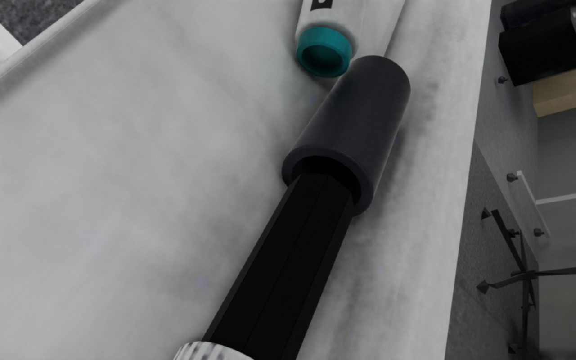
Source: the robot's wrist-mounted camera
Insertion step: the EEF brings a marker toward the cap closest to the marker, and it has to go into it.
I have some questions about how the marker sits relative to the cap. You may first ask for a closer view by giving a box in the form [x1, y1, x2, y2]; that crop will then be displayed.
[150, 40, 470, 360]
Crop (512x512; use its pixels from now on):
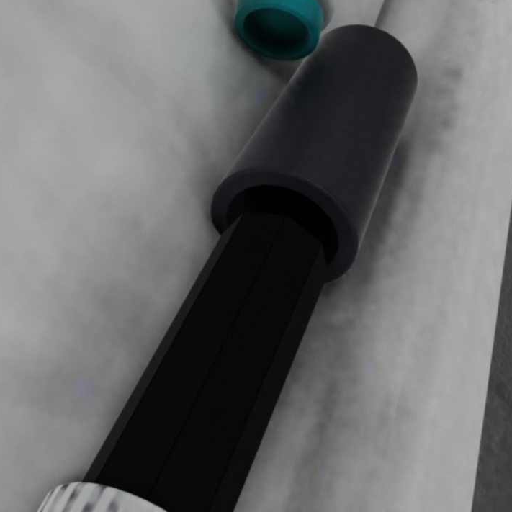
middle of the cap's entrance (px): (282, 230)
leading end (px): (274, 254)
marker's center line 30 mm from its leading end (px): (174, 460)
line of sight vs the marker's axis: 47°
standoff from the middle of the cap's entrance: 5.8 mm
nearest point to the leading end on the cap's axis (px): (266, 260)
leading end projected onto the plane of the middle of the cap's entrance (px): (289, 224)

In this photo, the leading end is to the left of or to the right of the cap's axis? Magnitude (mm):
right, 0.5 mm

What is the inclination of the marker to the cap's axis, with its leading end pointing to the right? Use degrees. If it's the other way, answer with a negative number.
-1

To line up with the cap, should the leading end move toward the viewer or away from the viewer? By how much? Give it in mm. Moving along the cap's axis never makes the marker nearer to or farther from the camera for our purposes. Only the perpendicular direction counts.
away, 1.6 mm

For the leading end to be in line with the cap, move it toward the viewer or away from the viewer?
away
